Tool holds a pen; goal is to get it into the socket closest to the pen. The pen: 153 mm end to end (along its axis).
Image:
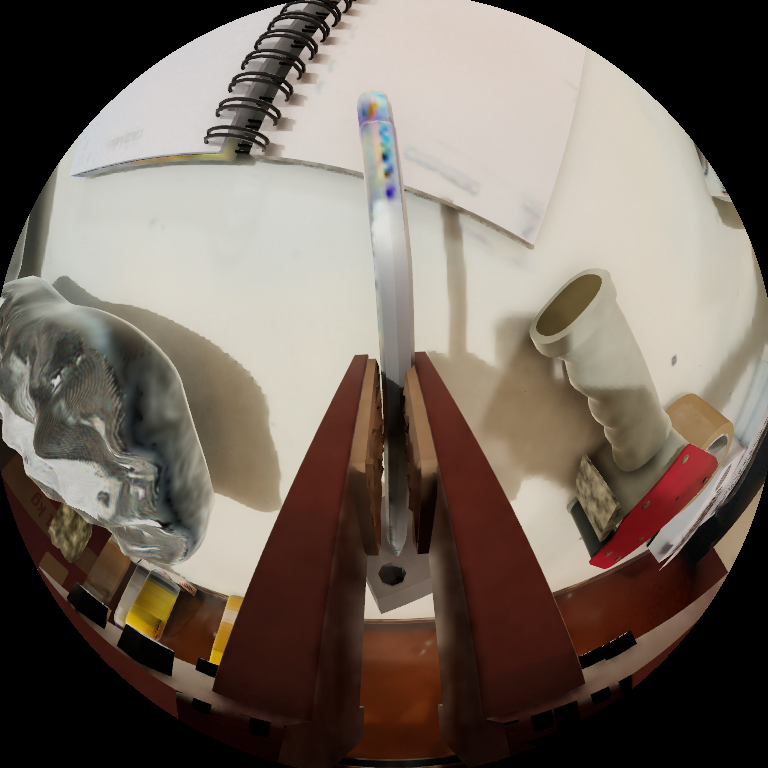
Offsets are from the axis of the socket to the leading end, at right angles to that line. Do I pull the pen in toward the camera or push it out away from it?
Pull it in toward the camera, 9 mm.

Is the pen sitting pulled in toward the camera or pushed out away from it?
Pushed out away from the camera, 9 mm.

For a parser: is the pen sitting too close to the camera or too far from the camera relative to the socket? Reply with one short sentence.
It is too far from the camera.

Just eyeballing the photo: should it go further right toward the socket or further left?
It should go further left.
